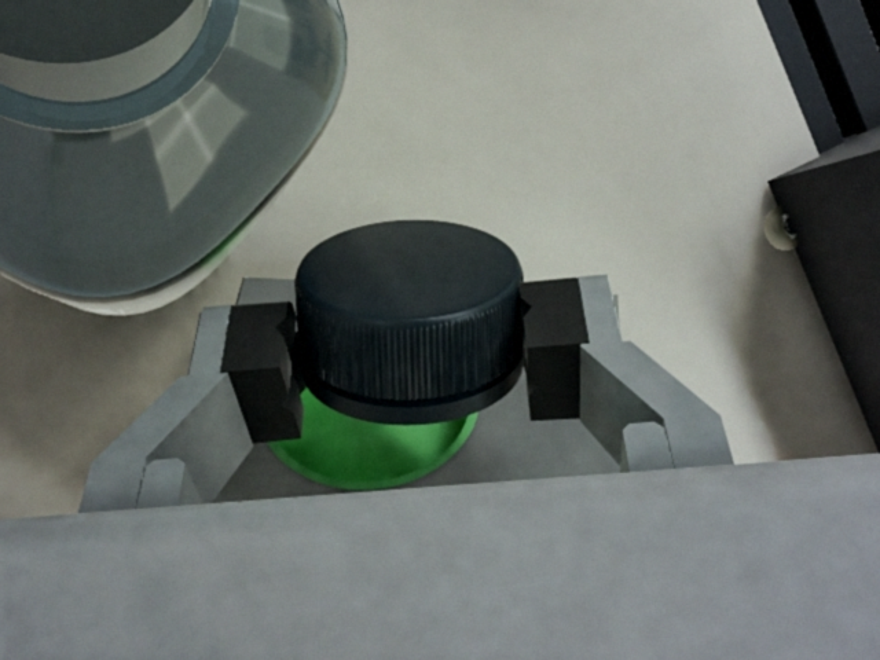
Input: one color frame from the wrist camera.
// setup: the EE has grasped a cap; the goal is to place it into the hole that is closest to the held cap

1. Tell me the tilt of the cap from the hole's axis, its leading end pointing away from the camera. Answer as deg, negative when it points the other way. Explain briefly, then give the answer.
If it were straight, the cap would be seen about 39° from end-on
It's seen about 58° from end-on
Its back end leans 58 - 39 = 19° away from the camera, so its leading end points toward the camera
Answer: -19
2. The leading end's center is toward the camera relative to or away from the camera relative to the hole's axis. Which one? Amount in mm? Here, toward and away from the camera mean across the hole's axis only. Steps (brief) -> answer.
Leading end at (412, 360), hole at (368, 394)
Gap along the axis ≈ 30.0 mm
Pushed straight in, it lands at (416, 456)
Its miss has a component of 65.9 px toward the camera
Scale that way ≈ 4.01 px/mm
Offset = 65.9 / 4.01 = 16.4 mm
Answer: Toward, 16.4 mm
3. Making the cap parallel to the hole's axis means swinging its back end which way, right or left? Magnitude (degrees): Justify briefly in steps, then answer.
Leading end at (412, 360)
10 mm back along its center line: (410, 311)
If it were straight, that would be at (410, 323)
The difference has a component of 0.9 px right
At about 5.89 px/mm, that's 0.9 / 5.89 = 0.2 mm
Its back end leans asin(0.2 / 10) = 1° that way, so its leading end points left
Answer: Left, 1°
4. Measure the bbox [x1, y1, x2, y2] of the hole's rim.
[265, 317, 471, 482]
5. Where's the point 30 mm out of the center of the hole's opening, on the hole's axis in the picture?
(358, 296)
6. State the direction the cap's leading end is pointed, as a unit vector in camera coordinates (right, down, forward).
[0.02, 0.86, 0.50]
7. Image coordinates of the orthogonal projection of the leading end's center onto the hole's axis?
(358, 296)
